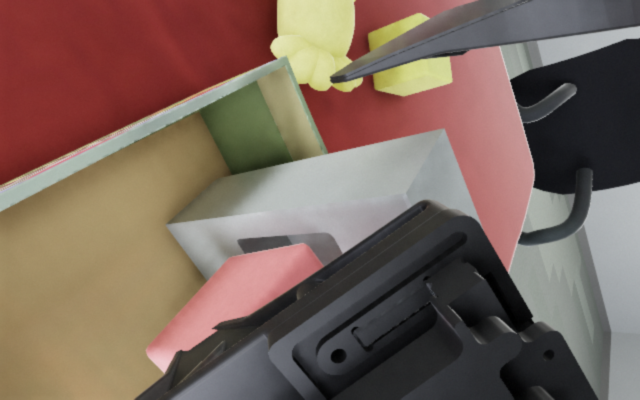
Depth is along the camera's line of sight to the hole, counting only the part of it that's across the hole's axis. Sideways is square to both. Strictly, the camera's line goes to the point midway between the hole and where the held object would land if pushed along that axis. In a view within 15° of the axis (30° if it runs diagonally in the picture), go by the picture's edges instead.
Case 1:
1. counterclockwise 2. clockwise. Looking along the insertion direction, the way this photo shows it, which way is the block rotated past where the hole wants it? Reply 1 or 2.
1
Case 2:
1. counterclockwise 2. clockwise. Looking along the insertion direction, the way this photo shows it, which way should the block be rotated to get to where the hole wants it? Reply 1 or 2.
2
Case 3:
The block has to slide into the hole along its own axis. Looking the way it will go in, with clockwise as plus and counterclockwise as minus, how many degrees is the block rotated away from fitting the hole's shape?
-8°
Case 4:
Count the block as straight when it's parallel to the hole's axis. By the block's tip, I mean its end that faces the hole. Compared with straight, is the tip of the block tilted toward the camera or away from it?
The tip is tilted 2° toward the camera.
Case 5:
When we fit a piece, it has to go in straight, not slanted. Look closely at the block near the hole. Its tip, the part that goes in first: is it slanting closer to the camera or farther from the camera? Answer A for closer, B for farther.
A
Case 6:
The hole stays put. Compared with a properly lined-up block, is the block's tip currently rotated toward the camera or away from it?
The tip is rotated 2° toward the camera.
